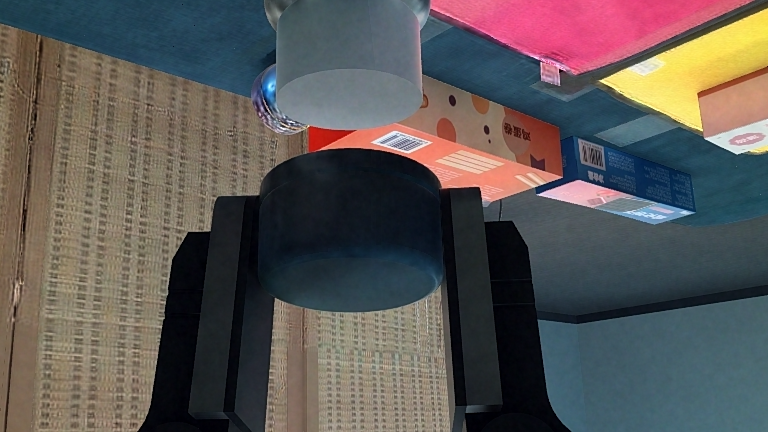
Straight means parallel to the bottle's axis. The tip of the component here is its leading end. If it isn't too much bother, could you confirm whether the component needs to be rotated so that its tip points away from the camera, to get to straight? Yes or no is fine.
No

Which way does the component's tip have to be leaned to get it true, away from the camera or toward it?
Toward

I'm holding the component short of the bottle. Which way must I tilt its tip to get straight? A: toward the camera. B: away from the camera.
A

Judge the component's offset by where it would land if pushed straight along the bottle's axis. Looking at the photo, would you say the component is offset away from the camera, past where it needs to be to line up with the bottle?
No

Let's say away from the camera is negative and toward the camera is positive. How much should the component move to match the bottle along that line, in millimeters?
-1.8 mm

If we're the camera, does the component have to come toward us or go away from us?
away from us
